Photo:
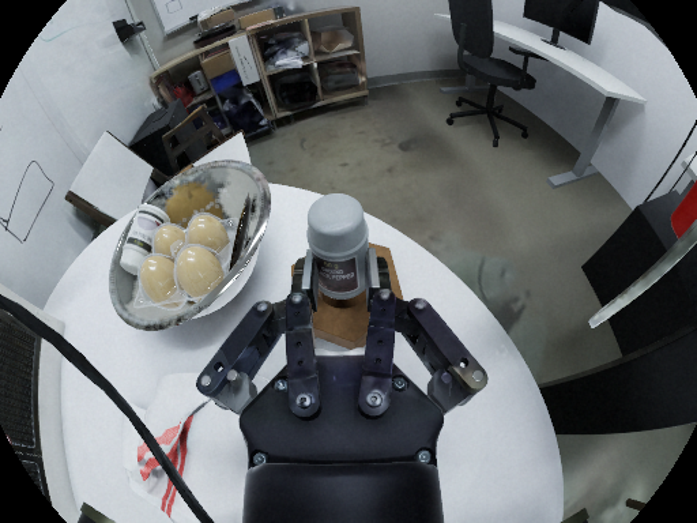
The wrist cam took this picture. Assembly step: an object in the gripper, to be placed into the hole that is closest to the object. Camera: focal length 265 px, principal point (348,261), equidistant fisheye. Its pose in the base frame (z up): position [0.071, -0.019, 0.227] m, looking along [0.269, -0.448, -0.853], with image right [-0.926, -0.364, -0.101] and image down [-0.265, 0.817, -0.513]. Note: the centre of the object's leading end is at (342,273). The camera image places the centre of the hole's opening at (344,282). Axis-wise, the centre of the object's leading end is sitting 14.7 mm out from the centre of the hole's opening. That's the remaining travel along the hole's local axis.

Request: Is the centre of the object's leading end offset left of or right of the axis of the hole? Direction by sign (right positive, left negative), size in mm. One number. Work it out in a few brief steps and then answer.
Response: Bottom at (342,273), hole at (344,282)
Gap along the axis ≈ 14.7 mm
Pushed straight in, it lands at (344,281)
Its miss has a component of 1.0 px right
Scale that way ≈ 1.24 px/mm
Offset = 1.0 / 1.24 = 0.8 mm
So: +0.8
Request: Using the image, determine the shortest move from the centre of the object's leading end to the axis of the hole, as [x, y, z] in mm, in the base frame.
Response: [0.6, 0.5, 0.0]
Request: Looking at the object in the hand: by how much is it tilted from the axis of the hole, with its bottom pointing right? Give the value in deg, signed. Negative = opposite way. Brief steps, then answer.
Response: Bottom at (342,273)
50 mm back along its center line: (337,232)
If it were straight, that would be at (332,233)
The difference has a component of 5.3 px right
At about 1.66 px/mm, that's 5.3 / 1.66 = 3.2 mm
Its back end leans asin(3.2 / 50) = 4° that way, so its bottom points left
So: -4
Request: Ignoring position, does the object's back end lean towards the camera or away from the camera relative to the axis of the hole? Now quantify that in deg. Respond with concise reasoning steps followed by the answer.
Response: Bottom at (342,273)
50 mm back along its center line: (337,232)
If it were straight, that would be at (332,233)
The difference has a component of 0.7 px away from the camera
At about 1.3 px/mm, that's 0.7 / 1.3 = 0.5 mm
Its back end leans asin(0.5 / 50) = 1° that way, so its bottom points towards the camera
So: 1° away
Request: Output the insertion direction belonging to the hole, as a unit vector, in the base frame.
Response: [0.00, 0.00, -1.00]
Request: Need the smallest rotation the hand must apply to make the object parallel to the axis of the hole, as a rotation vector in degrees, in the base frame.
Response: [-3, 3, 0]
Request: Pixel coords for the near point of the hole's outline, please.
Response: (350,307)
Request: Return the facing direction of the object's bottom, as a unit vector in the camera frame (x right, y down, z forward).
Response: [0.04, 0.54, 0.84]
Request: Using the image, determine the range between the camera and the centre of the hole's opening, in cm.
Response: 21.4 cm
